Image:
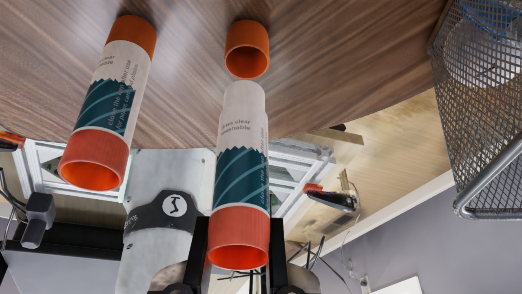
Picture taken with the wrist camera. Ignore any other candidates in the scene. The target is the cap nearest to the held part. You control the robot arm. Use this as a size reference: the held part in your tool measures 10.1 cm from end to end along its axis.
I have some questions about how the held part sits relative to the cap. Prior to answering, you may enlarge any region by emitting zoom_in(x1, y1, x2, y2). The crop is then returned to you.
zoom_in(130, 0, 400, 270)
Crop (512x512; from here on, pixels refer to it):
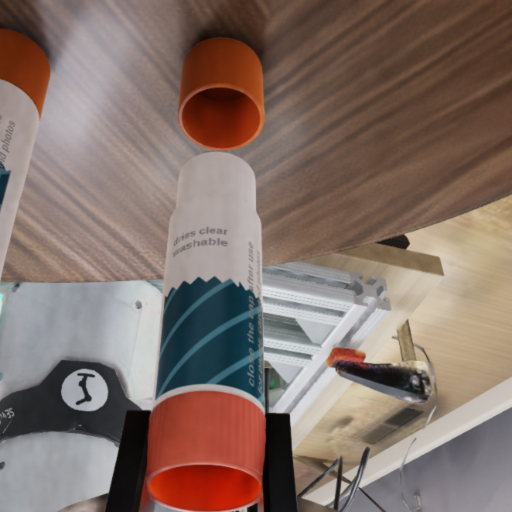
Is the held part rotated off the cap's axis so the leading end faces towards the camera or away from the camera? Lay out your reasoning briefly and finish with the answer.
If it were straight, the held part would be seen about 45° from end-on
It's seen about 41° from end-on
Its tail end leans 45 - 41 = 4° towards the camera, so its leading end points away from the camera
Answer: Away
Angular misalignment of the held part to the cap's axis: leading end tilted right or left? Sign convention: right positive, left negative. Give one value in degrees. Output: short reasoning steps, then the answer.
Leading end at (217, 172)
50 mm back along its center line: (212, 300)
If it were straight, that would be at (214, 308)
The difference has a component of 1.8 px left
At about 3.8 px/mm, that's 1.8 / 3.8 = 0.5 mm
Its tail end leans asin(0.5 / 50) = 1° that way, so its leading end points right
Answer: 1
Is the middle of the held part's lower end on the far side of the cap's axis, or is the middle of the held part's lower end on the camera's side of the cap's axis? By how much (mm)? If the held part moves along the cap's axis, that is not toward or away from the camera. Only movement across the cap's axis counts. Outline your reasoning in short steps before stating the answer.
Leading end at (217, 172), cap at (221, 119)
Gap along the axis ≈ 11.2 mm
Pushed straight in, it lands at (218, 147)
Its miss has a component of 28.5 px away from the camera
Scale that way ≈ 2.45 px/mm
Offset = 28.5 / 2.45 = 11.6 mm
Answer: Far side, 11.6 mm
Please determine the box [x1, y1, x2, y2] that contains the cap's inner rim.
[181, 87, 260, 148]
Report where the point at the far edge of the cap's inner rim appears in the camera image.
(220, 148)
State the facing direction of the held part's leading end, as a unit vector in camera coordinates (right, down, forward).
[0.00, -0.77, 0.64]
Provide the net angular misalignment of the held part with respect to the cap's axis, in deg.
4°
